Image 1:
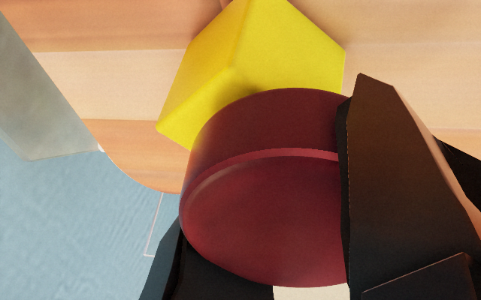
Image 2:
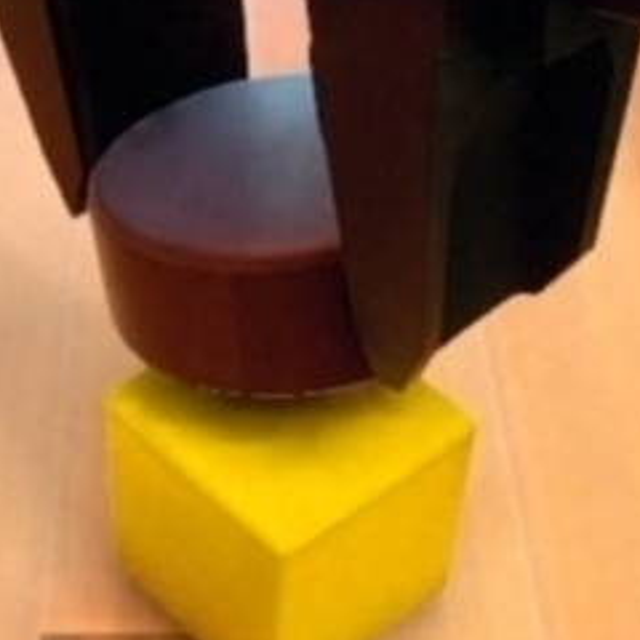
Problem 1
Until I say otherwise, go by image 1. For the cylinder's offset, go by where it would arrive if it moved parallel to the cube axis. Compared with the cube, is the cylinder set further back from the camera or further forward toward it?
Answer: Further forward
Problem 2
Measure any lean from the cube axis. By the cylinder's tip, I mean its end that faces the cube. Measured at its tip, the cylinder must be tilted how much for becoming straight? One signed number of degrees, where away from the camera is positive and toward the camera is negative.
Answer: -10°
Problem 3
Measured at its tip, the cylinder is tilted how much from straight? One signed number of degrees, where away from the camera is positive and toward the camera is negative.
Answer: +10°
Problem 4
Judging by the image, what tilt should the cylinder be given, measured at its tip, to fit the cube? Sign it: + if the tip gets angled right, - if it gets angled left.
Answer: 6°
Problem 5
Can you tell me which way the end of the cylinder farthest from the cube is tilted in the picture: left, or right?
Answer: Right
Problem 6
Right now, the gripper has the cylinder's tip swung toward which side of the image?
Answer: Left
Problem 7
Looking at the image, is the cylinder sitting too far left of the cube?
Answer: No
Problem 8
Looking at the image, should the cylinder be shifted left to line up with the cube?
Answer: Yes
